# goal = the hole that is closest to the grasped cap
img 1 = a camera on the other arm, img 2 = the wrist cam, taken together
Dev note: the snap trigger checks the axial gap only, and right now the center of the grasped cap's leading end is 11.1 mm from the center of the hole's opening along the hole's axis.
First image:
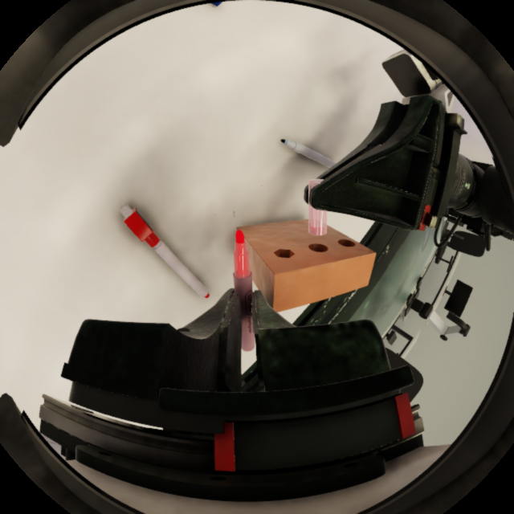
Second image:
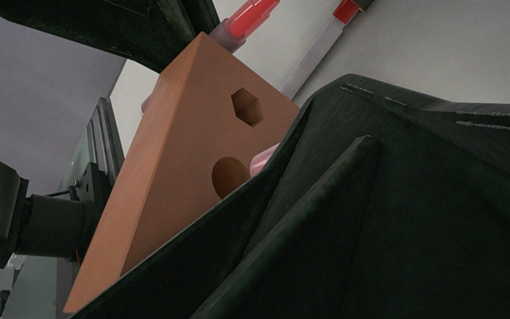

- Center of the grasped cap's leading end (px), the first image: (317, 232)
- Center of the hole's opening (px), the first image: (318, 247)
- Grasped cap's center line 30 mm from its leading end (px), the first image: (317, 192)
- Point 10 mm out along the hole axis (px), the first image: (319, 235)
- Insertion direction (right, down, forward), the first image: [0.01, 0.89, 0.45]
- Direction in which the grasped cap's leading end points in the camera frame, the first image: [0.09, 0.88, 0.46]
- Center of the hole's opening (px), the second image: (232, 181)
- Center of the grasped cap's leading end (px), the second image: (267, 177)
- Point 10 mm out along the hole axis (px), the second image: (255, 171)
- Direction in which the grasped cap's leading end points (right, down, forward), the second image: [-0.69, 0.38, 0.62]
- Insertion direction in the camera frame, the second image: [-0.67, 0.31, 0.68]
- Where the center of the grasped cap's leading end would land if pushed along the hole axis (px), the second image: (242, 187)
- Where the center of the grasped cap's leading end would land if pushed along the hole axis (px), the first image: (316, 245)

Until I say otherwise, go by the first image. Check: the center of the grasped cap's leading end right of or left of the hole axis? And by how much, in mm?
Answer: Left, 1.9 mm

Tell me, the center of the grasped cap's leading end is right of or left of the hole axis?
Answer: Left

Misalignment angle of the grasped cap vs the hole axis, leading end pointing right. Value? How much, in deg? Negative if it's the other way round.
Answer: 5

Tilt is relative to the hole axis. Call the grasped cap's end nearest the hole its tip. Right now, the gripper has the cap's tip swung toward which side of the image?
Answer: Right

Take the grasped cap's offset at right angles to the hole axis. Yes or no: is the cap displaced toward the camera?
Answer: No

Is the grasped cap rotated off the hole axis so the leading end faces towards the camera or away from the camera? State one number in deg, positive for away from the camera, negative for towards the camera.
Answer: 2

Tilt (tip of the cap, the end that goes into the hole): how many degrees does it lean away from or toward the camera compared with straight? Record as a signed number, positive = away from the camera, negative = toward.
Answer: 2°

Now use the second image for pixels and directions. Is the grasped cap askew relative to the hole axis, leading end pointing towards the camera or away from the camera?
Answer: Towards
